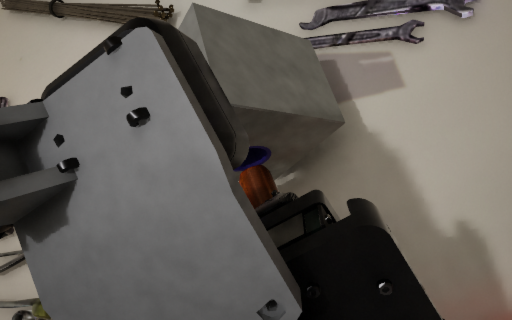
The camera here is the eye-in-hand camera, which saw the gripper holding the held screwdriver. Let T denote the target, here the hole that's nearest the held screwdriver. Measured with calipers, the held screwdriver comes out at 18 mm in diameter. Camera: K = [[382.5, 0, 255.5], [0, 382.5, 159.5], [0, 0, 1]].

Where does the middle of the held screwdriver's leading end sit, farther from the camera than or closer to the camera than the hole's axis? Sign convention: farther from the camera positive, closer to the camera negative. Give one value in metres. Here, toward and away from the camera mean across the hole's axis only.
+0.004
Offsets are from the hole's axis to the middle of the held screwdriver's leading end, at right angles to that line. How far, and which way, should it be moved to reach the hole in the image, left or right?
1 mm left
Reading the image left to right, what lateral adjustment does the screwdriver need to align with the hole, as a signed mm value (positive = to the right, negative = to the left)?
-1 mm
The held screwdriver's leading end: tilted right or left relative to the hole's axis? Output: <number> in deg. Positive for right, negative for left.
-7
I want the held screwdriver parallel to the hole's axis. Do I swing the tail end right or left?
Left
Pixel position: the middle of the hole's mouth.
(246, 159)
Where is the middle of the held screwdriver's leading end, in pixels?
(252, 172)
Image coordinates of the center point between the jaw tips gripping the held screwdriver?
(271, 211)
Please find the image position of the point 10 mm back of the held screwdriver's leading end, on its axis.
(259, 188)
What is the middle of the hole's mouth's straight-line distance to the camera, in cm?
20.1 cm
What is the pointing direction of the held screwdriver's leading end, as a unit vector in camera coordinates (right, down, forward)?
[-0.36, -0.83, 0.42]
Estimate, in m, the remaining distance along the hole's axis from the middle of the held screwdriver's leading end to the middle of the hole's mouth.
0.006 m
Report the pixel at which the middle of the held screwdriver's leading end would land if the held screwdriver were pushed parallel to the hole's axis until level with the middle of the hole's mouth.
(249, 162)
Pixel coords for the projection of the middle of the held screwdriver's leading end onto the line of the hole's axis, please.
(249, 169)
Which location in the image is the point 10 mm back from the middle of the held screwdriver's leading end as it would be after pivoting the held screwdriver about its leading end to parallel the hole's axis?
(257, 189)
